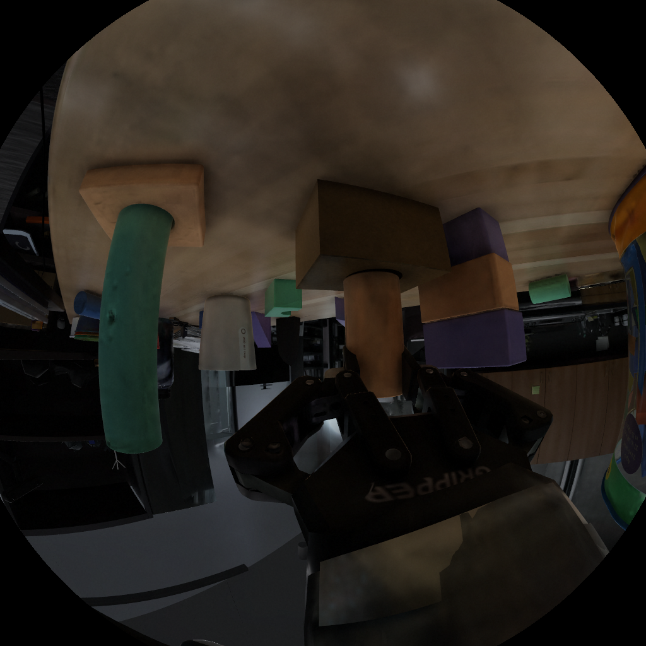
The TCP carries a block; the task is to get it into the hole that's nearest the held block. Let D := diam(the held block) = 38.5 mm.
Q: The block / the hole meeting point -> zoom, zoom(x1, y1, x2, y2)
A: zoom(270, 250, 460, 440)
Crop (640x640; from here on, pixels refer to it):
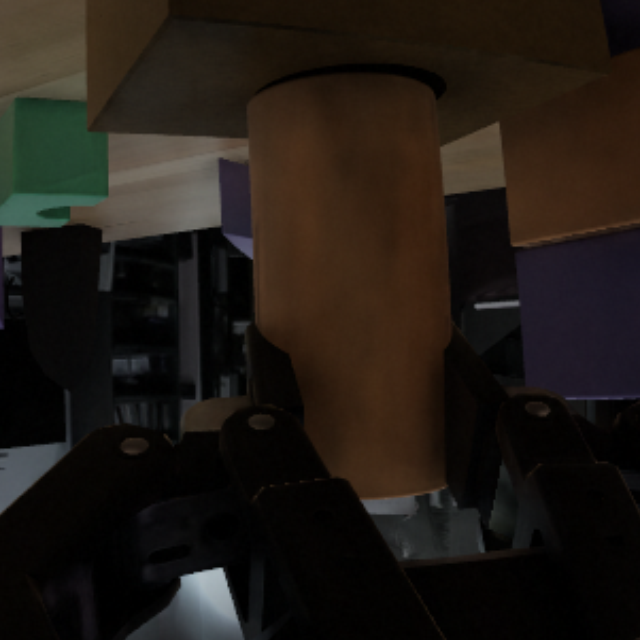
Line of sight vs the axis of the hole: 73 degrees
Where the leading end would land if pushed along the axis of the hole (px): x=340, y=99
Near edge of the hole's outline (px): x=347, y=63

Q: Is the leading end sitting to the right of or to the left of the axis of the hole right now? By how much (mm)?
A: Left, 1.8 mm

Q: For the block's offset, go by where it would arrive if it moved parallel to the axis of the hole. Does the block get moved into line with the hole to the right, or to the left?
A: right
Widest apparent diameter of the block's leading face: 187 px
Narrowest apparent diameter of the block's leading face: 55 px
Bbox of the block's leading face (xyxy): [247, 70, 434, 127]
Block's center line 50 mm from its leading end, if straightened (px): x=357, y=353
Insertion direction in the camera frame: [-0.04, -0.99, 0.13]
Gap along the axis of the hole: 0.5 mm
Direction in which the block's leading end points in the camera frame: [-0.02, -0.99, 0.13]

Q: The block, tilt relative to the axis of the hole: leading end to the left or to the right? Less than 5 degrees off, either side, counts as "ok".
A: ok
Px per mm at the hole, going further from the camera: 1.5
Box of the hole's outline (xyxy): [252, 63, 445, 123]
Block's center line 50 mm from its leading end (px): x=354, y=353
